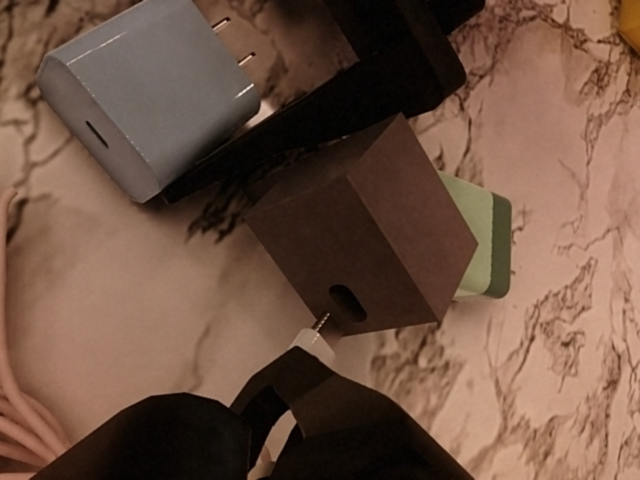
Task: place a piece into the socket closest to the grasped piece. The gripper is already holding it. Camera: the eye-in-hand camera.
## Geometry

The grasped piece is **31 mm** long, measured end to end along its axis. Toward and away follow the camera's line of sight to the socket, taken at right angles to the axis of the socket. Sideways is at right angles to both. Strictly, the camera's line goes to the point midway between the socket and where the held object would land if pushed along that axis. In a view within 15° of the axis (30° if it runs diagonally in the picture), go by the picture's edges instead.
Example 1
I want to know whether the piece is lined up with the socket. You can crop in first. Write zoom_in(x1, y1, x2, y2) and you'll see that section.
zoom_in(290, 260, 420, 390)
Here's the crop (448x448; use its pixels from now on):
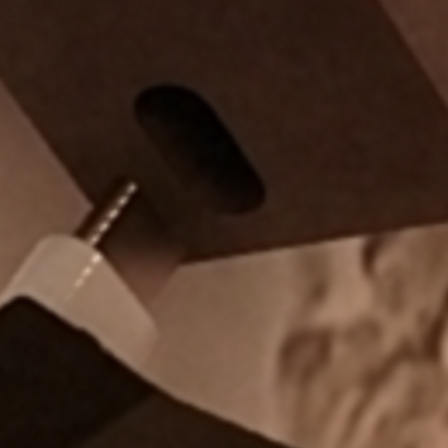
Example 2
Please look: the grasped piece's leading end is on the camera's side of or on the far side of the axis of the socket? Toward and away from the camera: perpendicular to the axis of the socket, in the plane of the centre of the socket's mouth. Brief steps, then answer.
Leading end at [150, 216], socket at [199, 150]
Gap along the axis ≈ 1.4 mm
Pushed straight in, it lands at [158, 203]
Its miss has a component of 66.1 px away from the camera
Scale that way ≈ 8.7 px/mm
Offset = 66.1 / 8.7 = 7.6 mm
=> far side
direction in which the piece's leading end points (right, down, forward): [0.50, -0.62, 0.61]
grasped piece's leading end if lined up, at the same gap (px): [190, 164]
